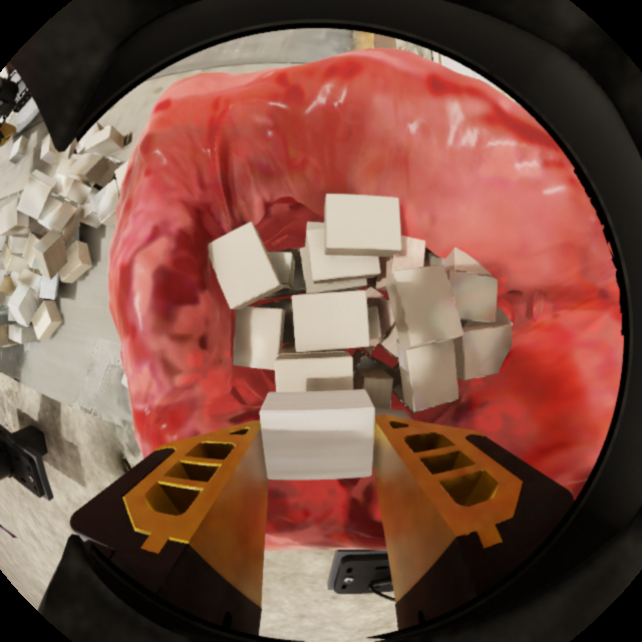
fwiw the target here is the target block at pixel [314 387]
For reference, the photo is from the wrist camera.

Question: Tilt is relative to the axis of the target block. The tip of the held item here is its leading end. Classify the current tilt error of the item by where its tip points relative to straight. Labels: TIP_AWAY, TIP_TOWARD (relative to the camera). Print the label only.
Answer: TIP_TOWARD
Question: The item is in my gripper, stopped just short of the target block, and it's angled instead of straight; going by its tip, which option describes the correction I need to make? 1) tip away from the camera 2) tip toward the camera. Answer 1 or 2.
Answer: 1
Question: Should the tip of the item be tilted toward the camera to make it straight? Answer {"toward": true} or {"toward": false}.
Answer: {"toward": false}
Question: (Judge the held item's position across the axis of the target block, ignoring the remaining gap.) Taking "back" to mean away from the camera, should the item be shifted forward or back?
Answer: forward
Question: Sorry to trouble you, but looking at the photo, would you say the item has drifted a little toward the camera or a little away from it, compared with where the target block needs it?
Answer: away
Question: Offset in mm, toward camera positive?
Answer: -8 mm
